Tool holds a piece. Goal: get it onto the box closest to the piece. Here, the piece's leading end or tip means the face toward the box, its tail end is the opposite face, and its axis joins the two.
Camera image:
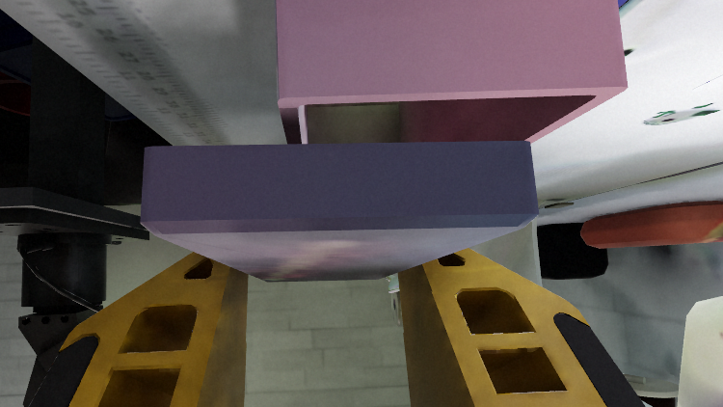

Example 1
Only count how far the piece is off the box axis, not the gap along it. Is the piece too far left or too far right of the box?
left
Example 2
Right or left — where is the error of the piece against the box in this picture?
Left
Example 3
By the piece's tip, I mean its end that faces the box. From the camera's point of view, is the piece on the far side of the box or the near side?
The far side
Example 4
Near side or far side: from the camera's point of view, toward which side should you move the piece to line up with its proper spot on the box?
Near side
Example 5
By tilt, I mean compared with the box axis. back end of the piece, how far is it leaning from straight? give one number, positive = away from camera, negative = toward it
-5°
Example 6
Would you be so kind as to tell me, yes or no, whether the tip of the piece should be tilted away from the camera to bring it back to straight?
No
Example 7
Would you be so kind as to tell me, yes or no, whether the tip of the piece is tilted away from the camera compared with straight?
Yes
